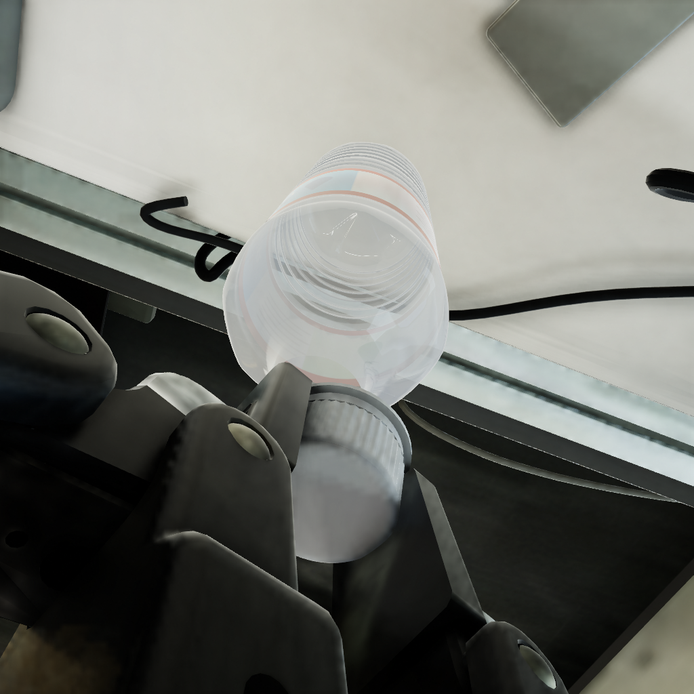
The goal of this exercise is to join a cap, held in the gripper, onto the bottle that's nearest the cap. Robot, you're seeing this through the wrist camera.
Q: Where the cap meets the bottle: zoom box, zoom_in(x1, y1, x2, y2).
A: zoom_in(150, 200, 510, 560)
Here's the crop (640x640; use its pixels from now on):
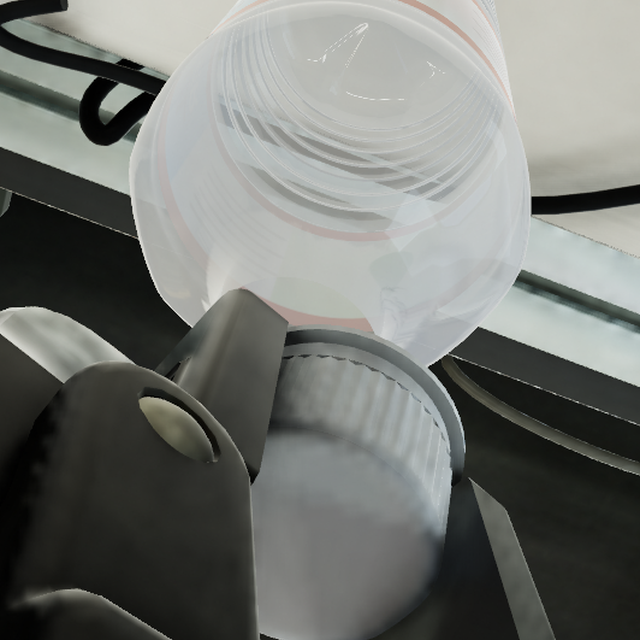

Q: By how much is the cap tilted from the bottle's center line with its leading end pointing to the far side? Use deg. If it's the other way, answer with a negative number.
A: +1.0

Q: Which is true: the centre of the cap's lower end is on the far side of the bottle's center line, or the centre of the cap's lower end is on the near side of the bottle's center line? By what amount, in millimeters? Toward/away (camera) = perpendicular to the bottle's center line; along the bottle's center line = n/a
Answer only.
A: near side, 4.4 mm

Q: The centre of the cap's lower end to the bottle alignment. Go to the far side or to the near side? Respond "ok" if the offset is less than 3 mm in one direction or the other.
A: far side

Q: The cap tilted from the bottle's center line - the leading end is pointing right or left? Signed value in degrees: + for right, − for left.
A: +5.0

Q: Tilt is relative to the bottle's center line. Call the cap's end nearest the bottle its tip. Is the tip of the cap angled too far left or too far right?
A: Too far right

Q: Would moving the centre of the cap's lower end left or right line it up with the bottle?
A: left

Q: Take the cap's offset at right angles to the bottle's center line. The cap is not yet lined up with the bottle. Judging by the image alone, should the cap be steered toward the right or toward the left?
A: Toward the left
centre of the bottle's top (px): (303, 308)
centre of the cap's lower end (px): (332, 438)
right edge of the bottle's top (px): (389, 326)
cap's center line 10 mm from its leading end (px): (313, 499)
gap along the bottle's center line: 32.1 mm
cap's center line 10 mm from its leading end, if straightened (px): (322, 502)
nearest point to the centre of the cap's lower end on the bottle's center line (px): (264, 458)
